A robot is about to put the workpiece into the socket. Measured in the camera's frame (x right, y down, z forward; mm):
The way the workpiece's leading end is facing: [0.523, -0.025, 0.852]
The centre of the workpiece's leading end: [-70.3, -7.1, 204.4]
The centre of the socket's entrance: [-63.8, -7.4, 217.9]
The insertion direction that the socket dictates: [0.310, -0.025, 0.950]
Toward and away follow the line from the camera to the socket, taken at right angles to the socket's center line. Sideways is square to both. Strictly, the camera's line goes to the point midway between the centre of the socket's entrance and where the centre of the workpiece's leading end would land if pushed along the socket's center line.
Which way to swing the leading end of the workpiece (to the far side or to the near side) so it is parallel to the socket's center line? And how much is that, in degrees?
far side, 13°
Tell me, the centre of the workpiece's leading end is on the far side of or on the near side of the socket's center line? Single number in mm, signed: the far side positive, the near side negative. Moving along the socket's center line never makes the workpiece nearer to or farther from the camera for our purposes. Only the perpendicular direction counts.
2
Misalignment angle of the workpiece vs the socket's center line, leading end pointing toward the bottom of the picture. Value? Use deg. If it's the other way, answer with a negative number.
0
